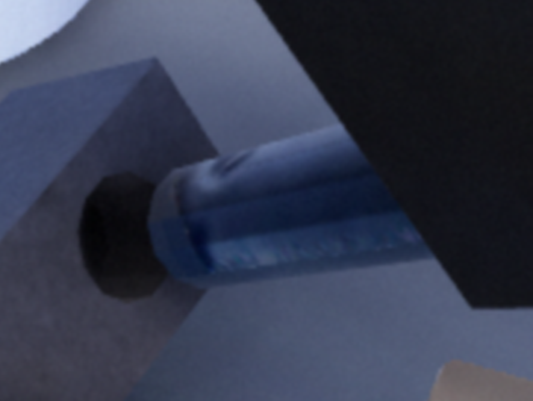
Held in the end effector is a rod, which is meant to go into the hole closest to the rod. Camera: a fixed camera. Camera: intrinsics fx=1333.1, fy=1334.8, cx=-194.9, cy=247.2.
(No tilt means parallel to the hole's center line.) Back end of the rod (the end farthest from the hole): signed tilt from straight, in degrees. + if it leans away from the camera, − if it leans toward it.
-10°

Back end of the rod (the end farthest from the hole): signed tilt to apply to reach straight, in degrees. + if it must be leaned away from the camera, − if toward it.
10°

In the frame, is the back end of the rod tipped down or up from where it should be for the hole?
up

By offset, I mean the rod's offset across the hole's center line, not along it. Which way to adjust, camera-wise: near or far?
Near.
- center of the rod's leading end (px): (200, 226)
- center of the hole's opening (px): (128, 237)
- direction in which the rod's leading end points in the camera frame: [-0.34, 0.11, 0.93]
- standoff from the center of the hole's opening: 4.3 mm
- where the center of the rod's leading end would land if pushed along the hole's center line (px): (172, 228)
